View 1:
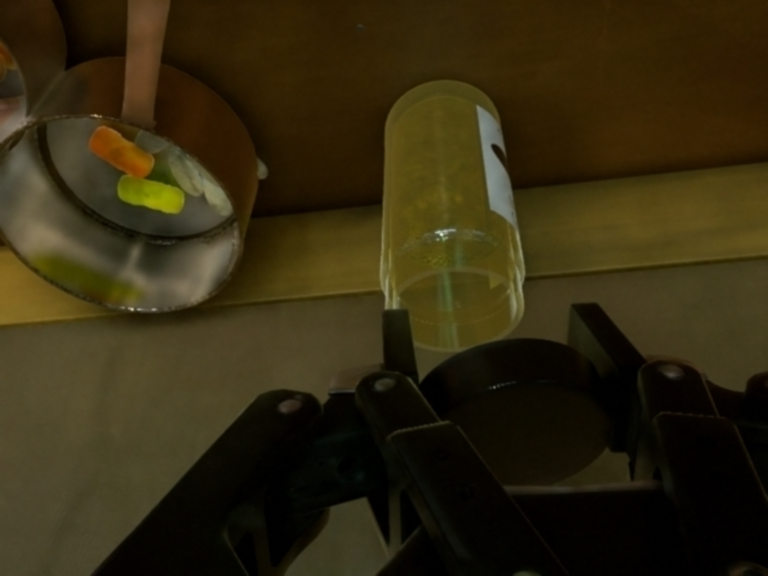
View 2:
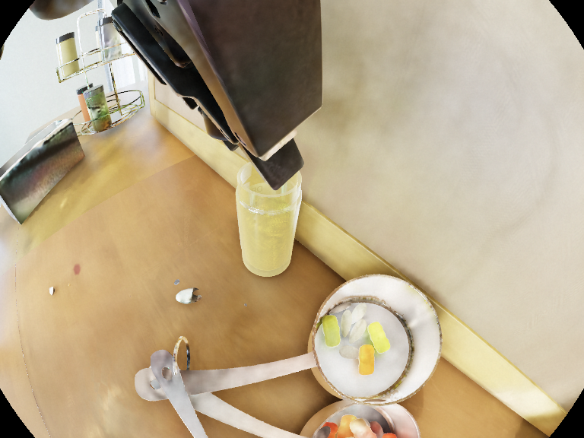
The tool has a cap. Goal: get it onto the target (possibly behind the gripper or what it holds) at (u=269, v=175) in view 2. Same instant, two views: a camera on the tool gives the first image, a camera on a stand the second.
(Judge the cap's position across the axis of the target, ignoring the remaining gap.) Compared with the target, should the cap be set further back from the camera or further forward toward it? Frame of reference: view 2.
Further forward

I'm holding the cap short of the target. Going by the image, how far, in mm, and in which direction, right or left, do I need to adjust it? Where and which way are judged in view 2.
13 mm, right

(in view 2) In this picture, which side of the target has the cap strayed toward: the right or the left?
It has strayed toward the left.

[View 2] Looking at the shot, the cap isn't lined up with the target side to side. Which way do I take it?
Right

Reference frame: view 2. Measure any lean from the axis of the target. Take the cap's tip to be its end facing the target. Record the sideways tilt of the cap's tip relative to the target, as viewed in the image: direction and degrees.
Right, 8°

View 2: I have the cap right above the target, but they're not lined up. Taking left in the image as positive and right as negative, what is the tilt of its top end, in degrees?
8°

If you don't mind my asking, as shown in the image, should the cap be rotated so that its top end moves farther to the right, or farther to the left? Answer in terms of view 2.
Its top end should move 8° farther to the right.
